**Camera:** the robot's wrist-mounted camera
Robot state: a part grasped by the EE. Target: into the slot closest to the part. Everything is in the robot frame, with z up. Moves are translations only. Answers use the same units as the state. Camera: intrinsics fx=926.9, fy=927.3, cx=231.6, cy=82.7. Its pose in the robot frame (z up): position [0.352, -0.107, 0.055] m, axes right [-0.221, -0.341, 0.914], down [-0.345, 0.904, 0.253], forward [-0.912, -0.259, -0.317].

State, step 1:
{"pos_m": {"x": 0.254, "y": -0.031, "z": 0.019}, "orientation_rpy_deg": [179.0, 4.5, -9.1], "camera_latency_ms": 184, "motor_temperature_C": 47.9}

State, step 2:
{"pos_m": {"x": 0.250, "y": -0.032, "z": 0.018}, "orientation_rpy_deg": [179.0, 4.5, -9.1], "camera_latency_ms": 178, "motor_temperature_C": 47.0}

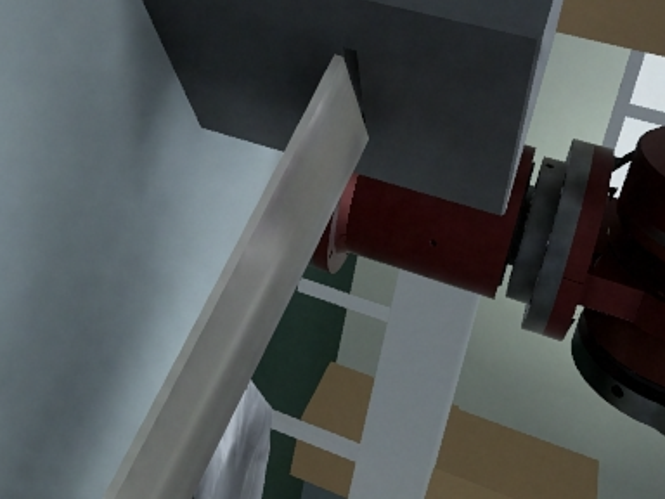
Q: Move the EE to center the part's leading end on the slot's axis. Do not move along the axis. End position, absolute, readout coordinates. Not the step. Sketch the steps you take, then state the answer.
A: Now at {"x": 0.250, "y": -0.032, "z": 0.018}
Move by {"x": -0.002, "y": 0.000, "z": 0.000}
x: 0.250 - 0.002 = 0.248
y: -0.032 + 0.000 = -0.032
z: 0.018 + 0.000 = 0.018
Final answer: {"x": 0.248, "y": -0.032, "z": 0.018}
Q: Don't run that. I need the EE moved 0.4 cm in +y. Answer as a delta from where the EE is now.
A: {"x": 0.000, "y": 0.004, "z": 0.000}
